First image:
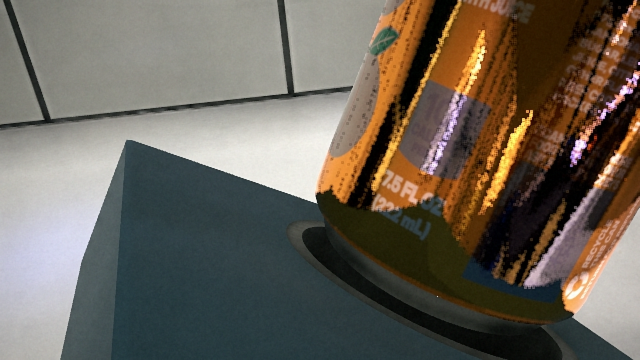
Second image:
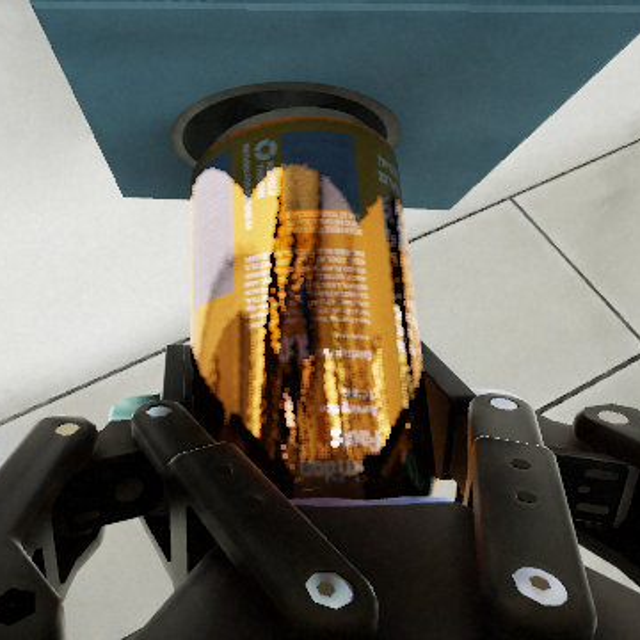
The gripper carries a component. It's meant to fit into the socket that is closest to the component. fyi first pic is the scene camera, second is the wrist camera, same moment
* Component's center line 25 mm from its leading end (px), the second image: (294, 237)
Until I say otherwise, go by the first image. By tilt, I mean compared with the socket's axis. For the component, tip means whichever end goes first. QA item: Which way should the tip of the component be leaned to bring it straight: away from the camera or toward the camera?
The tip should be leaned 9° toward the camera.
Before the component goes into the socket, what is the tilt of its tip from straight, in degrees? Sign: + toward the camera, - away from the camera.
-9°
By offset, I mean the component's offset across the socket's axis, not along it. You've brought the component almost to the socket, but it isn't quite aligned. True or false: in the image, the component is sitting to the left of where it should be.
True
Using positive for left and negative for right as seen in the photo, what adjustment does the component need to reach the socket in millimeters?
-1 mm
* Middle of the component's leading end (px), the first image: (430, 265)
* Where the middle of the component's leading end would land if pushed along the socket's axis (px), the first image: (421, 285)
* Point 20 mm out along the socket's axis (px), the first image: (466, 201)
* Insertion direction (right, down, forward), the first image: [-0.39, 0.91, 0.14]
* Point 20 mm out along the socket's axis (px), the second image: (278, 209)
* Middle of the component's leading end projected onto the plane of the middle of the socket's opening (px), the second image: (289, 143)
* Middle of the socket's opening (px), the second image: (281, 144)
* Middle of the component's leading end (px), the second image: (289, 158)
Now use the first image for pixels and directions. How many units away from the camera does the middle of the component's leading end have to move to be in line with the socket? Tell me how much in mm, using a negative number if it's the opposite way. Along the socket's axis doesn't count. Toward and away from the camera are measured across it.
2
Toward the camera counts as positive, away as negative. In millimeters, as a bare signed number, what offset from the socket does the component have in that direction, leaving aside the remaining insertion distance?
2
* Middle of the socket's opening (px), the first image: (428, 286)
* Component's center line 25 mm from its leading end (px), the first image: (480, 158)
